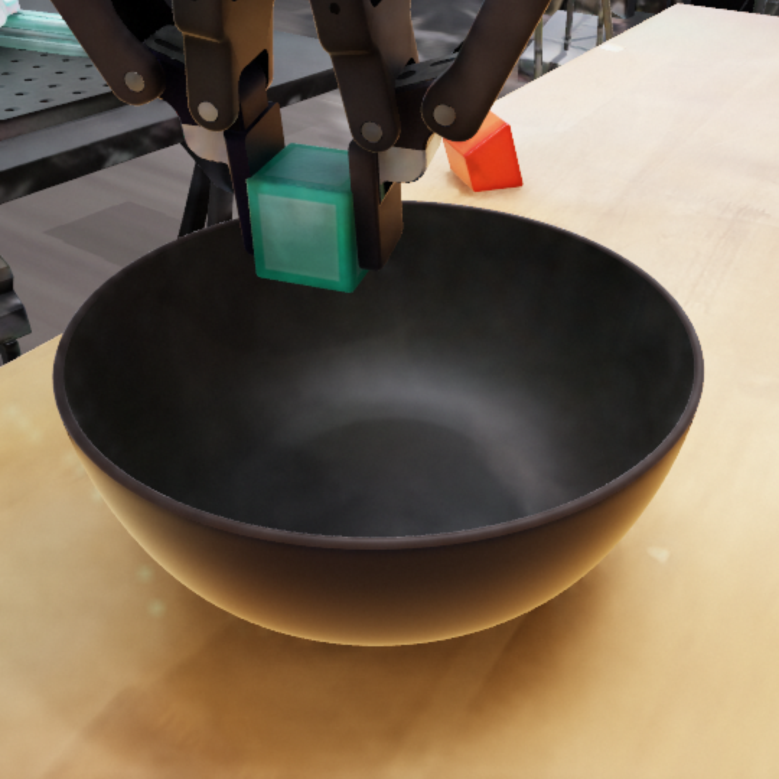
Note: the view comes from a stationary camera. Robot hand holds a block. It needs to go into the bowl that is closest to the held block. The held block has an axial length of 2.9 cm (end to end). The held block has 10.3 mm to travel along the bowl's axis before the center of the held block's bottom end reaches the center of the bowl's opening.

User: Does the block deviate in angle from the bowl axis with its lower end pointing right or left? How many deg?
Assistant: 1 degree right
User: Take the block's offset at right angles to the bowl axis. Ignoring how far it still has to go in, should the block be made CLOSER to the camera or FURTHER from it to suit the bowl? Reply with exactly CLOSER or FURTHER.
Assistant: CLOSER
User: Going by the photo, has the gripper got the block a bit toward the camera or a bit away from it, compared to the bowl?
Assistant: A bit away from the camera, 15.1 mm.
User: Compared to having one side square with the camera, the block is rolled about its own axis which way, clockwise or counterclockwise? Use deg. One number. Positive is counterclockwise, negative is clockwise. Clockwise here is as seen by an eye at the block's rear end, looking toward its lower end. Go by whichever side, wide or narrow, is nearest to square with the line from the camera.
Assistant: -25
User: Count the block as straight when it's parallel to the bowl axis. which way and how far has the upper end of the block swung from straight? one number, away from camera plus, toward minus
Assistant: -2°
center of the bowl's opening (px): (388, 320)
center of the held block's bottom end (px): (323, 263)
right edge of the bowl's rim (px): (678, 312)
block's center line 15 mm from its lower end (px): (320, 215)
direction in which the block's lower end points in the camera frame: [-0.03, 0.84, 0.54]
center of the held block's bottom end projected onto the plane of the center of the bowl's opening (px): (324, 295)
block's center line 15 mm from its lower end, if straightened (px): (320, 214)
